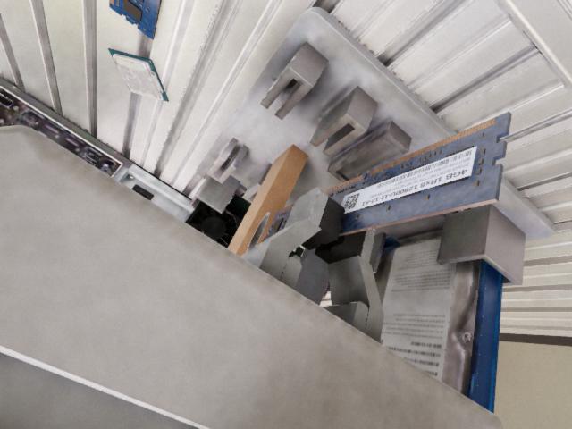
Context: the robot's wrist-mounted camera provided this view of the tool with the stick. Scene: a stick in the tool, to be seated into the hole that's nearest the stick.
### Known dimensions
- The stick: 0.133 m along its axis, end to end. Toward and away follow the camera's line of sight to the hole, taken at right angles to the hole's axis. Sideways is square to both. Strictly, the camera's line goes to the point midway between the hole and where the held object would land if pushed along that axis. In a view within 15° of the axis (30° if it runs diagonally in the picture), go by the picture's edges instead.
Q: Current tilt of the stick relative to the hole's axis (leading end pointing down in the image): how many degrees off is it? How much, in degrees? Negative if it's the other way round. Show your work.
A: Leading end at [268, 231]
50 mm back along its center line: [315, 215]
If it were straight, that would be at [313, 209]
The difference has a component of 6.8 px down in the image
At about 2.12 px/mm, that's 6.8 / 2.12 = 3.2 mm
Its tail end leans asin(3.2 / 50) = 4° that way, so its leading end points up in the image
=> -4
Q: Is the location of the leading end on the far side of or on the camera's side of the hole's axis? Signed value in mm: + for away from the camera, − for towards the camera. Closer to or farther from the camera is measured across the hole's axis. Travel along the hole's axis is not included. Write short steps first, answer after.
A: Leading end at [268, 231], hole at [257, 234]
Gap along the axis ≈ 10.6 mm
Pushed straight in, it lands at [260, 235]
Its miss has a component of 2.5 px away from the camera
Scale that way ≈ 1.43 px/mm
Offset = 2.5 / 1.43 = 1.7 mm
=> +1.7
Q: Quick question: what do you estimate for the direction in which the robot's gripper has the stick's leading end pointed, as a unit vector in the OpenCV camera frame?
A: [-0.50, 0.19, 0.85]
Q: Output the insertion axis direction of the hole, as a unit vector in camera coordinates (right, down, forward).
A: [-0.48, 0.26, 0.84]
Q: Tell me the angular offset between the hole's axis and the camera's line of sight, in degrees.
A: 27°
